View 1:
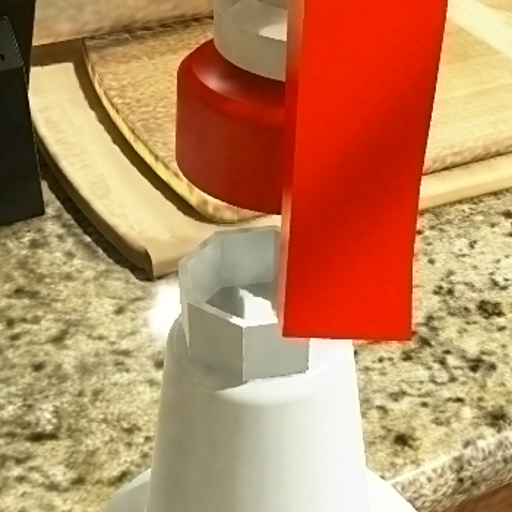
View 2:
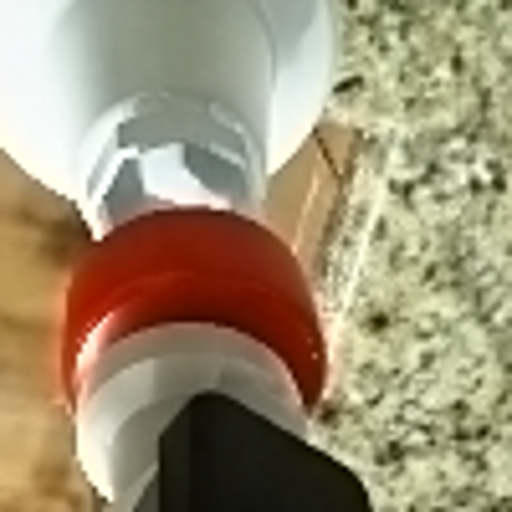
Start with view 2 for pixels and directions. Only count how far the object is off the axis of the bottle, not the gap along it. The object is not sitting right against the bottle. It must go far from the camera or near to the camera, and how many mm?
Near to the camera, by 5 mm.

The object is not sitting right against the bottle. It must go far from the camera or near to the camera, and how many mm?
Near to the camera, by 5 mm.

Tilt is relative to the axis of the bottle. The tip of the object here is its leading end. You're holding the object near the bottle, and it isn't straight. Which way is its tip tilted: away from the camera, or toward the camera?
toward

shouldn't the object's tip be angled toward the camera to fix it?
no
